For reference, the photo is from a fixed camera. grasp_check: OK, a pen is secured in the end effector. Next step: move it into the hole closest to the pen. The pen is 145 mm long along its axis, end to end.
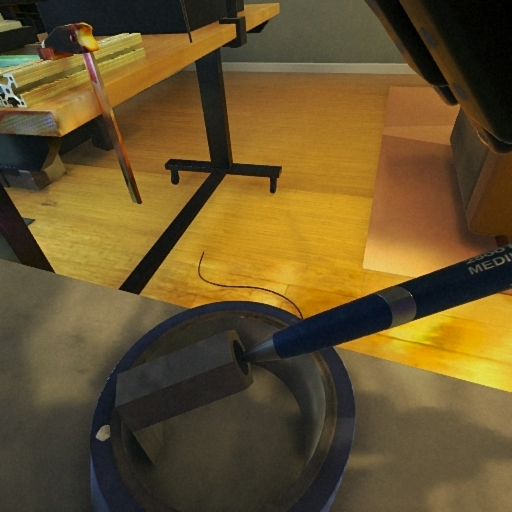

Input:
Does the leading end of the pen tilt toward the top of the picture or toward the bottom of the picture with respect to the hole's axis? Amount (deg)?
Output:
2° up
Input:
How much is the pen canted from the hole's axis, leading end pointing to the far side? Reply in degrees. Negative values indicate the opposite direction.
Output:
14
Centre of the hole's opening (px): (240, 357)
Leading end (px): (242, 358)
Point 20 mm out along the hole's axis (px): (295, 335)
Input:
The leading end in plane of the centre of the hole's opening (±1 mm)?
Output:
Yes
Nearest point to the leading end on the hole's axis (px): (243, 356)
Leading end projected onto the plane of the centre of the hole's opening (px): (240, 359)
